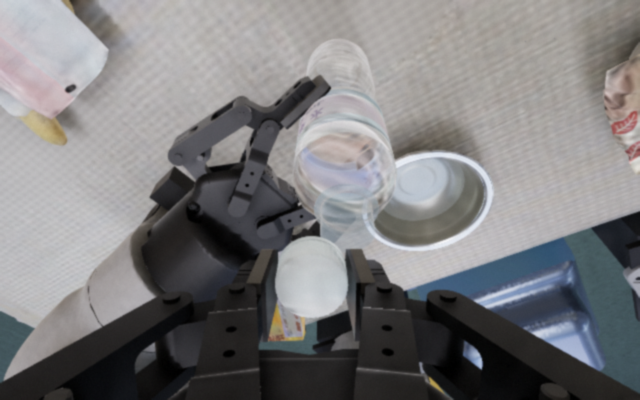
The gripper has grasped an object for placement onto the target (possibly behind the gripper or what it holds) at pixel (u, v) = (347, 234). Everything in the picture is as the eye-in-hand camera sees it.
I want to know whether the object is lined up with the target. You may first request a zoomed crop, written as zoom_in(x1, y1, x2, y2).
zoom_in(240, 140, 460, 360)
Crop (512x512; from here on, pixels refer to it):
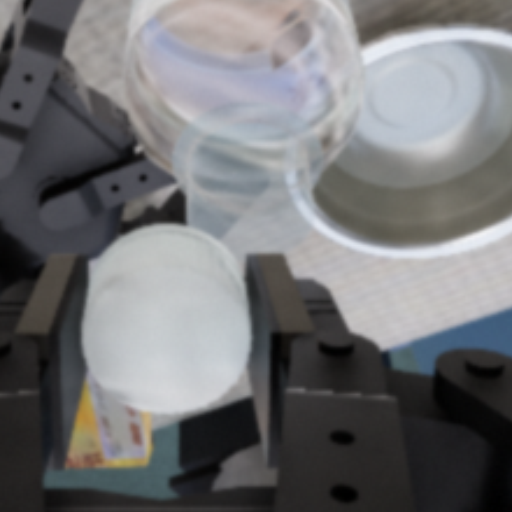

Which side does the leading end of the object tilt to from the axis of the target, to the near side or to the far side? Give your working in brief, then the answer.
If it were straight, the object would be seen about 50° from end-on
It's seen about 28° from end-on
Its back end leans 50 - 28 = 22° to the near side, so its leading end points to the far side
Final answer: Far side

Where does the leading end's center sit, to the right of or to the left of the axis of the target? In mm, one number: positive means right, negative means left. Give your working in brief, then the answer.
Leading end at [167, 298], target at [250, 219]
Gap along the axis ≈ 11.9 mm
Pushed straight on, it lands at [169, 252]
Its miss has a component of 82.0 px left
Scale that way ≈ 5.03 px/mm
Offset = 82.0 / 5.03 = 16.3 mm
Final answer: -16.3

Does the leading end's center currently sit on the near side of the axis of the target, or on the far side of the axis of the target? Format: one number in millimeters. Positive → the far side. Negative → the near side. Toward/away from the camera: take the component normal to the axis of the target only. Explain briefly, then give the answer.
Leading end at [167, 298], target at [250, 219]
Gap along the axis ≈ 11.9 mm
Pushed straight on, it lands at [169, 252]
Its miss has a component of 32.7 px to the far side
Scale that way ≈ 3.52 px/mm
Offset = 32.7 / 3.52 = 9.3 mm
Final answer: 9.3

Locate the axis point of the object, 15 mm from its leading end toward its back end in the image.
[165, 339]

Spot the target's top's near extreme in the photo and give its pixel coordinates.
[252, 170]

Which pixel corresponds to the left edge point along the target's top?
[186, 219]

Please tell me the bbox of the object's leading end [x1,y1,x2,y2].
[88, 223, 246, 368]

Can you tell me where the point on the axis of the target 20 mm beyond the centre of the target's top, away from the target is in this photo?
[256, 299]

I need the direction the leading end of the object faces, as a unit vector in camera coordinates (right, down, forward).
[0.00, -0.29, 0.96]

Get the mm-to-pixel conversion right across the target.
5.1

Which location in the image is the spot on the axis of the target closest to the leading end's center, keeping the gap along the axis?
[253, 264]

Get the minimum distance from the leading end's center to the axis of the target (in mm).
18.8 mm

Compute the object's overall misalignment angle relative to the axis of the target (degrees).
22°
